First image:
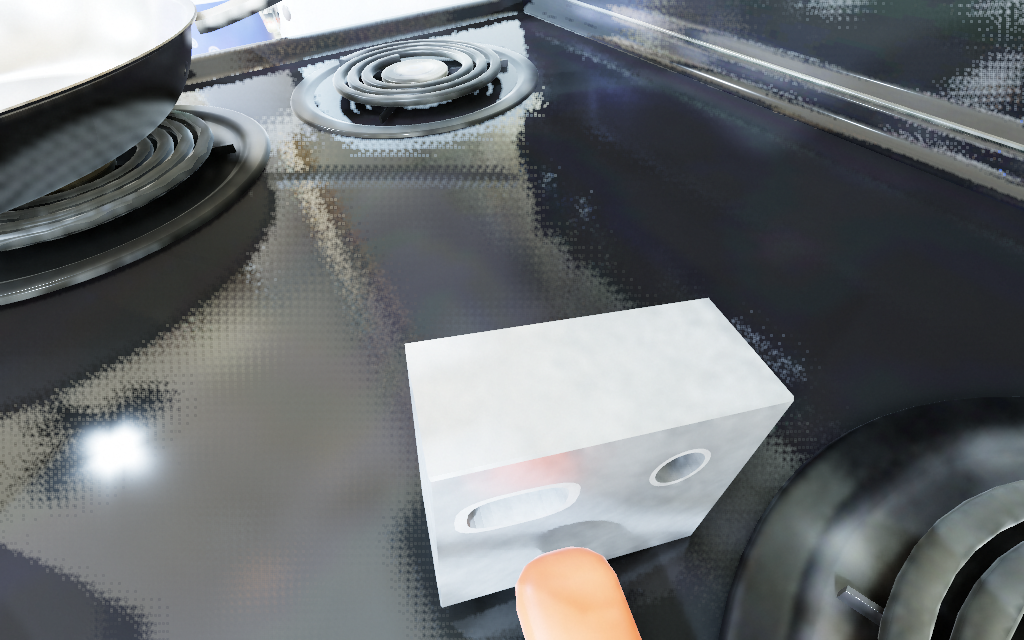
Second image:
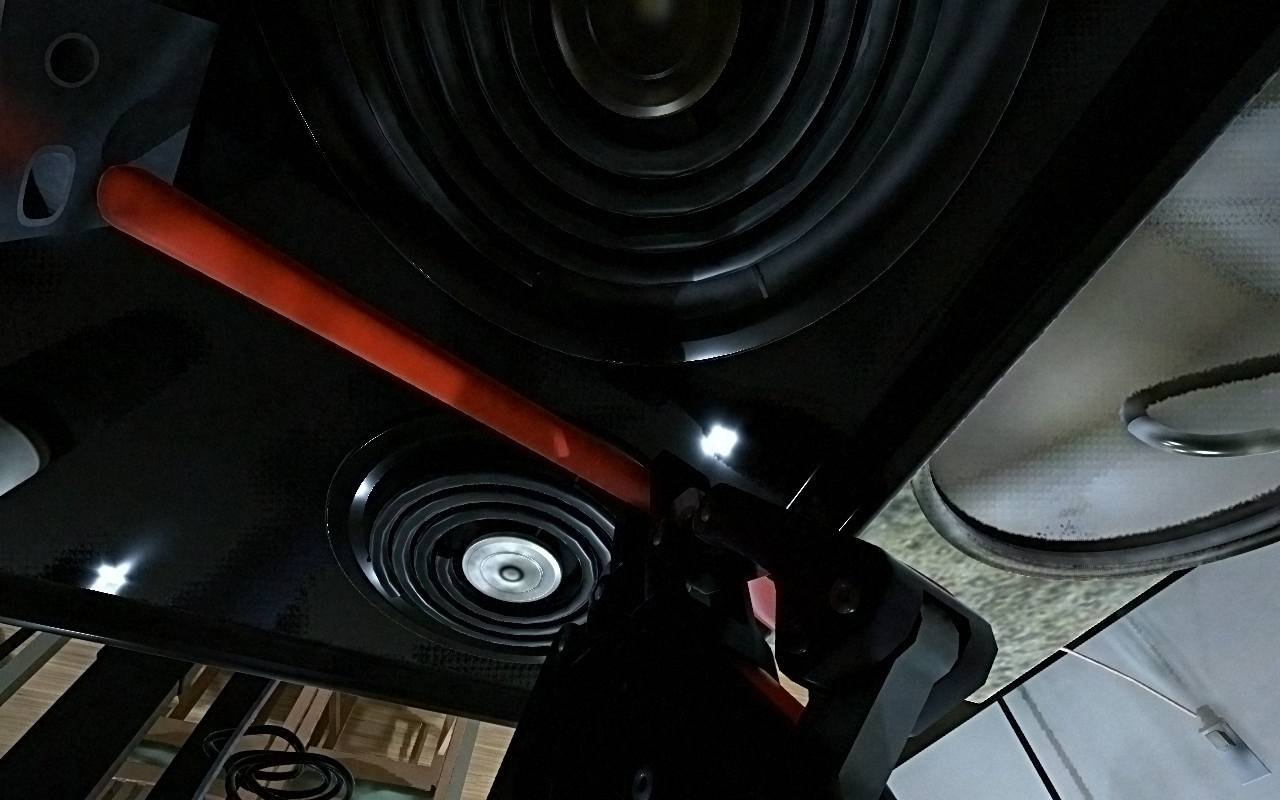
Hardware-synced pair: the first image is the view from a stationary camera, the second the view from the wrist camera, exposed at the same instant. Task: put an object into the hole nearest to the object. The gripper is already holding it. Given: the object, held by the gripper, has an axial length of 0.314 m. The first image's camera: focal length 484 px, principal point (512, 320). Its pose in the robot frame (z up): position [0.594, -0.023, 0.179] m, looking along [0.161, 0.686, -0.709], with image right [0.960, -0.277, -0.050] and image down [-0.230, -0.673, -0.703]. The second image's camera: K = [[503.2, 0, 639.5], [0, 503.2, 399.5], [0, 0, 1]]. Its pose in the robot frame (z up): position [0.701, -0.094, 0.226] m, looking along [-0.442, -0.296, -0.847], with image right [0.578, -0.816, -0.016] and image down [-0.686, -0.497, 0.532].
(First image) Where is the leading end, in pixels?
(554, 555)
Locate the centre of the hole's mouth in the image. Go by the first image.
(519, 508)
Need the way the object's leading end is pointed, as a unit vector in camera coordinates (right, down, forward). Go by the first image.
[-0.28, -0.66, 0.70]
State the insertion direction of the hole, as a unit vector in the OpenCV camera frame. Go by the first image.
[-0.28, -0.67, 0.69]
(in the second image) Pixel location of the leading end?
(105, 184)
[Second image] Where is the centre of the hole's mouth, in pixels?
(47, 186)
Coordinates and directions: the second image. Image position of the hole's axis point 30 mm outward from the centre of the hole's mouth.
(183, 259)
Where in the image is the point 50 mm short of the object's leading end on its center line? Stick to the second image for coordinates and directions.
(305, 297)
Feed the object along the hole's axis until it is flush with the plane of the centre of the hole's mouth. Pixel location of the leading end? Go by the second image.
(75, 167)
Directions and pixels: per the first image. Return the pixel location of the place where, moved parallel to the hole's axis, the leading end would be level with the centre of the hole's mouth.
(541, 517)
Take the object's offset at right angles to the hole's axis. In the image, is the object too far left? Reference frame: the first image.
No
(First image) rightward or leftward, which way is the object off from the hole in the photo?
rightward
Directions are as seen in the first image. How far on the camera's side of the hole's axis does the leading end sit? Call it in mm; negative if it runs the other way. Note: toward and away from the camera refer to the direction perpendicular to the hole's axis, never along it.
-7
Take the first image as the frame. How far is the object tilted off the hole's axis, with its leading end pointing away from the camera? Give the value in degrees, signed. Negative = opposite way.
1
